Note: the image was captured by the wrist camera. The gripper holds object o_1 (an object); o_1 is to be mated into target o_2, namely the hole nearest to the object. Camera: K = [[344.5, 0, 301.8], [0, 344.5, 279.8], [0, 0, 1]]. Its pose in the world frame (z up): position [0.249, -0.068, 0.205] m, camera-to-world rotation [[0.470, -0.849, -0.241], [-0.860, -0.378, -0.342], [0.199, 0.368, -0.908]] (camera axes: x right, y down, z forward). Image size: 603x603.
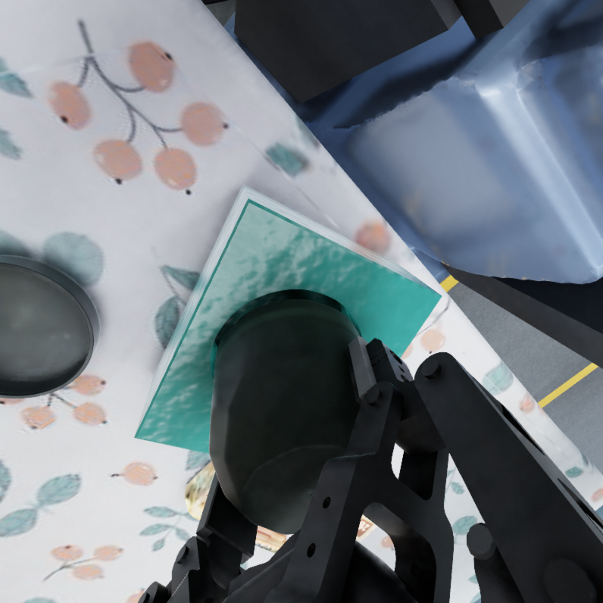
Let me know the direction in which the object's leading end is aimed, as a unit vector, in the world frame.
[0.09, -0.04, -1.00]
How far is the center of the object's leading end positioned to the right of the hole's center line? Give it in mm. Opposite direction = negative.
0.3
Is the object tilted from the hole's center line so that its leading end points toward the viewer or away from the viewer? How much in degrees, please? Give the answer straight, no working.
Toward, 2°
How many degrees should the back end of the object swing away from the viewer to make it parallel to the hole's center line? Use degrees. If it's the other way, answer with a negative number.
-2
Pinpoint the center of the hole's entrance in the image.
[289, 360]
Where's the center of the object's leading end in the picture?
[291, 364]
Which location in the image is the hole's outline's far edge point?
[305, 416]
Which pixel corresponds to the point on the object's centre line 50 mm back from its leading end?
[304, 448]
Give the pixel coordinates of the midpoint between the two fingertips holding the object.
[302, 410]
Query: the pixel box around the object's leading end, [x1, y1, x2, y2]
[215, 298, 363, 419]
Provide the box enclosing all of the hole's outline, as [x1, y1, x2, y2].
[210, 289, 362, 421]
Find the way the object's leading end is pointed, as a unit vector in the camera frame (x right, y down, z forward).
[-0.12, -0.43, 0.90]
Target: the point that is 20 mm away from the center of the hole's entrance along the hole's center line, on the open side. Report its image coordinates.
[296, 384]
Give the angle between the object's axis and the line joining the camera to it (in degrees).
39°
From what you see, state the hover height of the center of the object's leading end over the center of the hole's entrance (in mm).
4.6 mm
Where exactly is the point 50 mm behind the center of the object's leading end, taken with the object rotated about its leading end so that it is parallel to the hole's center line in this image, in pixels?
[313, 441]
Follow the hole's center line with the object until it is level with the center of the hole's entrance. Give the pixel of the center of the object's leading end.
[290, 359]
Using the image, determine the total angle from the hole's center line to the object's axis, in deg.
5°
